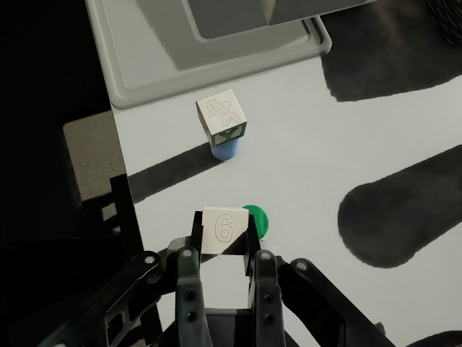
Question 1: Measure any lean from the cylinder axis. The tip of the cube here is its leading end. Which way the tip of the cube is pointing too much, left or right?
It points too much to the left.
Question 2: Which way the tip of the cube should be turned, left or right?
It should be turned to the right.
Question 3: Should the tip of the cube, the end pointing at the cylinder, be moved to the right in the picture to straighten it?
Yes
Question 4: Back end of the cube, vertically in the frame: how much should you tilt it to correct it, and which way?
8°, up
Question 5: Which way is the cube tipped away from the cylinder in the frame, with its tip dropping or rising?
rising
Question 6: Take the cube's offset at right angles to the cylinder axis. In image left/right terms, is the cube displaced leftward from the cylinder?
Yes
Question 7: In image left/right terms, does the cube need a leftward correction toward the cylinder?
No
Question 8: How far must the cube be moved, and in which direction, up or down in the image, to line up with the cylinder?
3 mm up
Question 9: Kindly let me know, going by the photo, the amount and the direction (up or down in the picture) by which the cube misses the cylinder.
Down, 3 mm
